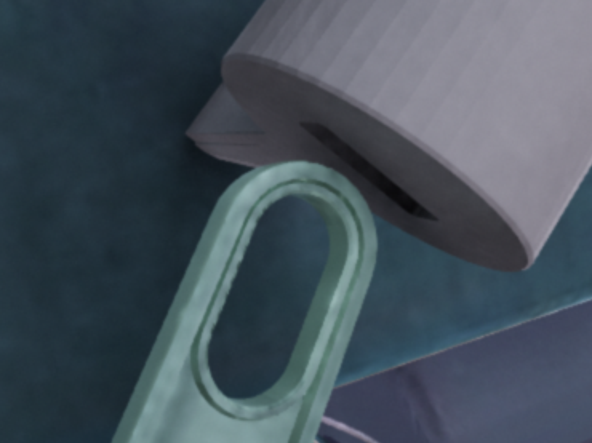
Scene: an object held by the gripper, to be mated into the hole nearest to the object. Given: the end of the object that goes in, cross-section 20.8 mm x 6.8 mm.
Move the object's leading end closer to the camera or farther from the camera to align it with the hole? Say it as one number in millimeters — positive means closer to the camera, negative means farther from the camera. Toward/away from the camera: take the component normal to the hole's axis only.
-8.0

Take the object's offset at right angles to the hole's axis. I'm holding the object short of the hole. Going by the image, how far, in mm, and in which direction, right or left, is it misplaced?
5.1 mm, left

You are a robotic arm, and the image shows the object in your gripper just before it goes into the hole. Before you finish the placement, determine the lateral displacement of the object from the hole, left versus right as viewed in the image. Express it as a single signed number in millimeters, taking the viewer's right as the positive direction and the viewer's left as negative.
-5.1 mm

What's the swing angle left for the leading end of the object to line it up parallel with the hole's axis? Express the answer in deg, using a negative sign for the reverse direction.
-12

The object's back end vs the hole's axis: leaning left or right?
Right

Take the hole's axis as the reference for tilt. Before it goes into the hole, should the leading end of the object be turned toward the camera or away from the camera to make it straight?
toward

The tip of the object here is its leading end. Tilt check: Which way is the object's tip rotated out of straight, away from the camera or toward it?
The tip is rotated 2° away from the camera.

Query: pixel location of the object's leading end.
(323,169)

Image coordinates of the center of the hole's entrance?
(369,172)

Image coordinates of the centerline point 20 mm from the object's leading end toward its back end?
(261,323)

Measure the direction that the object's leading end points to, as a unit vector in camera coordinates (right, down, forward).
[0.35, -0.90, 0.25]

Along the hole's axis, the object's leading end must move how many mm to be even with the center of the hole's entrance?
4.7 mm

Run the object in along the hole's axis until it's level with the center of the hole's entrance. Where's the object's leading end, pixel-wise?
(344,138)
